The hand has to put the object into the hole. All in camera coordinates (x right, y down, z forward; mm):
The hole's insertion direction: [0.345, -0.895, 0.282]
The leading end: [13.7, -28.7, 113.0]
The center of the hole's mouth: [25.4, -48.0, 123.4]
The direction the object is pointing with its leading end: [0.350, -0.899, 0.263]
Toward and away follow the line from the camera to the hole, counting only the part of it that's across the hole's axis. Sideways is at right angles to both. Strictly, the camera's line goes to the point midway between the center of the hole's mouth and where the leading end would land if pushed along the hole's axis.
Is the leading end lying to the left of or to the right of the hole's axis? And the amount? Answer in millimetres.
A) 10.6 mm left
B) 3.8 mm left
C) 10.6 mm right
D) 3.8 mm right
B

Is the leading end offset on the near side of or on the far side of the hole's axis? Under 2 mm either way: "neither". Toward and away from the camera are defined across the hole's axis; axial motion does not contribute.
near side

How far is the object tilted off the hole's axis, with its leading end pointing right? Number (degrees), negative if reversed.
0

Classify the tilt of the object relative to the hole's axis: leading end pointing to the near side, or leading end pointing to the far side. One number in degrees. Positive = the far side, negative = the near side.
-1
